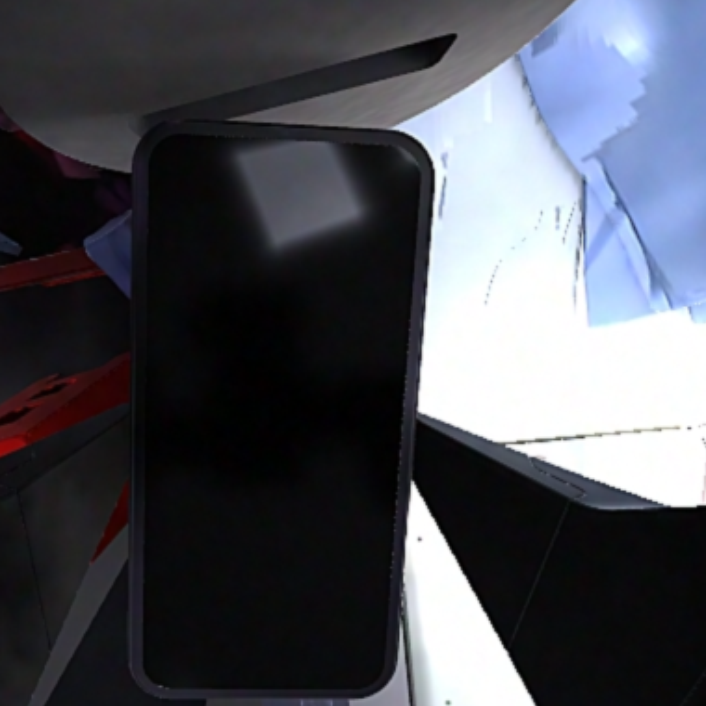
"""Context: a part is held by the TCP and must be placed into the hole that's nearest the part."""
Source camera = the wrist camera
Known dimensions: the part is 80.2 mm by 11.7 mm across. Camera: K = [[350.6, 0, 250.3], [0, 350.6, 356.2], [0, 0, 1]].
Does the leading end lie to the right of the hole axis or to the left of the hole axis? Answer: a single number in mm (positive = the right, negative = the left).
-0.1
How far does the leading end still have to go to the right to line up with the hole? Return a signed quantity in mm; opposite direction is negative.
+0.1
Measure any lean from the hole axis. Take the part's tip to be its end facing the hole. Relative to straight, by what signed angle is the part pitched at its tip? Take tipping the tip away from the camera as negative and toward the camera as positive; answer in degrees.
-10.2°
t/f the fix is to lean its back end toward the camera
false
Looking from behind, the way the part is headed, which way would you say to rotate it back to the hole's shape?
Counterclockwise.
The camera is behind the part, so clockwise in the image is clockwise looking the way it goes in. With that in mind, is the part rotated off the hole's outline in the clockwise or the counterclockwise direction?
It's rotated off in the clockwise direction.
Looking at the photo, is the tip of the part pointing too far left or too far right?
It's pointing too far right.
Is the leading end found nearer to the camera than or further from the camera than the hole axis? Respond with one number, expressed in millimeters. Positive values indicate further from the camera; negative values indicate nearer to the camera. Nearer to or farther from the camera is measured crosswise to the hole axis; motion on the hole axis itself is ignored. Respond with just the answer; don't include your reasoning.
+0.7
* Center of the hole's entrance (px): (280, 93)
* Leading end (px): (285, 132)
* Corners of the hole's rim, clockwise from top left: (121, 120), (462, 30), (436, 66), (143, 140)
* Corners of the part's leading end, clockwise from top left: (158, 112), (415, 127), (396, 149), (167, 136)
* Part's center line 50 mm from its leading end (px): (277, 317)
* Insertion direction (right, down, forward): [-0.18, -0.96, -0.22]
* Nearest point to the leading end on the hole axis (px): (286, 131)
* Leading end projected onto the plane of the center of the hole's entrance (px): (280, 94)
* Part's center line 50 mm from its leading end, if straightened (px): (311, 314)
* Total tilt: 15.0 degrees
